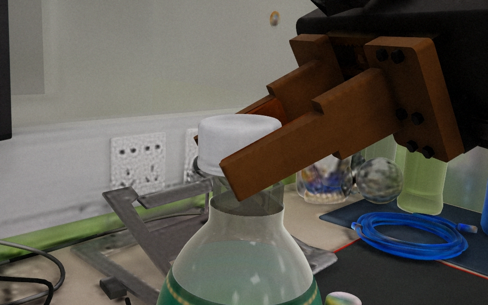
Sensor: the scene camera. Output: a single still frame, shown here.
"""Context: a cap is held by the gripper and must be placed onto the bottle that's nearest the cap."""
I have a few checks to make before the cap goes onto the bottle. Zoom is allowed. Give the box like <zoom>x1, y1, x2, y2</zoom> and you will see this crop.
<zoom>170, 70, 320, 220</zoom>
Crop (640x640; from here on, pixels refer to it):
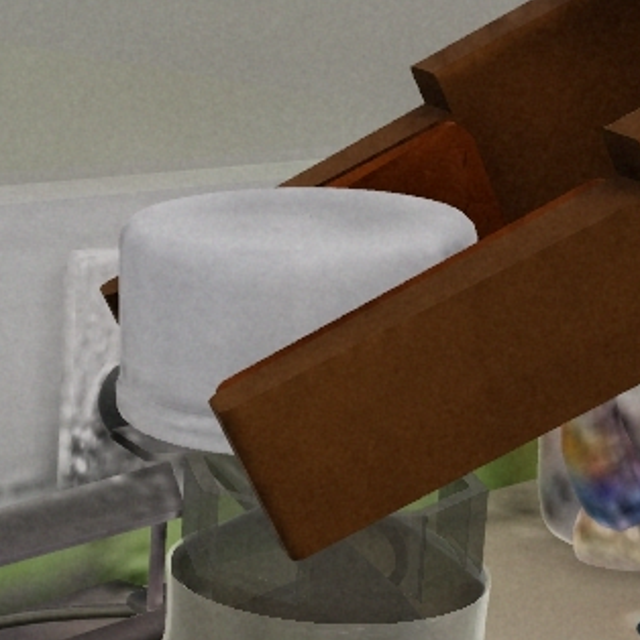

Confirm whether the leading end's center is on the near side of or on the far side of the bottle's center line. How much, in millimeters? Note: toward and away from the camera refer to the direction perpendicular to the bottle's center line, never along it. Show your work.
Leading end at [299, 404], bottle at [334, 471]
Gap along the axis ≈ 4.2 mm
Pushed straight on, it lands at [296, 452]
Its miss has a component of 16.7 px to the far side
Scale that way ≈ 3.41 px/mm
Offset = 16.7 / 3.41 = 4.9 mm
So: Far side, 4.9 mm

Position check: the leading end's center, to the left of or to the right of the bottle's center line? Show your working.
Leading end at [299, 404], bottle at [334, 471]
Gap along the axis ≈ 4.2 mm
Pushed straight on, it lands at [296, 452]
Its miss has a component of 39.4 px left
Scale that way ≈ 12.07 px/mm
Offset = 39.4 / 12.07 = 3.3 mm
So: Left

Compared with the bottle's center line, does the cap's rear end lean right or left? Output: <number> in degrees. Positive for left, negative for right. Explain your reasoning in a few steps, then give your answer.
Leading end at [299, 404]
10 mm back along its center line: [298, 288]
If it were straight, that would be at [306, 287]
The difference has a component of 7.8 px left
At about 12.14 px/mm, that's 7.8 / 12.14 = 0.6 mm
Its rear end leans asin(0.6 / 10) = 3° that way, so its leading end points right
So: +3

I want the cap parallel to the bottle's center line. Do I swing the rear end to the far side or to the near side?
Far side

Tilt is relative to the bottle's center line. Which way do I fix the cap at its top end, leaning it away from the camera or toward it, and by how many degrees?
Away from the camera, 2°
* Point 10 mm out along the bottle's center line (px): [342, 353]
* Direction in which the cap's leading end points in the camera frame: [0.01, 0.97, 0.26]
